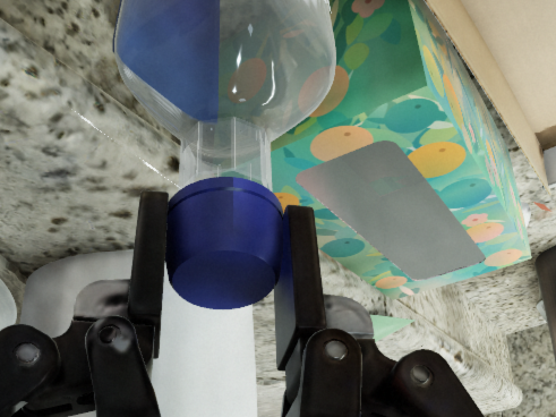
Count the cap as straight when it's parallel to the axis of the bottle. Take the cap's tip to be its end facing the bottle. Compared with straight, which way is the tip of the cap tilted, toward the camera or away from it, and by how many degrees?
Away from the camera, 12°
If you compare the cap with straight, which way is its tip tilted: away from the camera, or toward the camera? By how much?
Away from the camera, 12 degrees
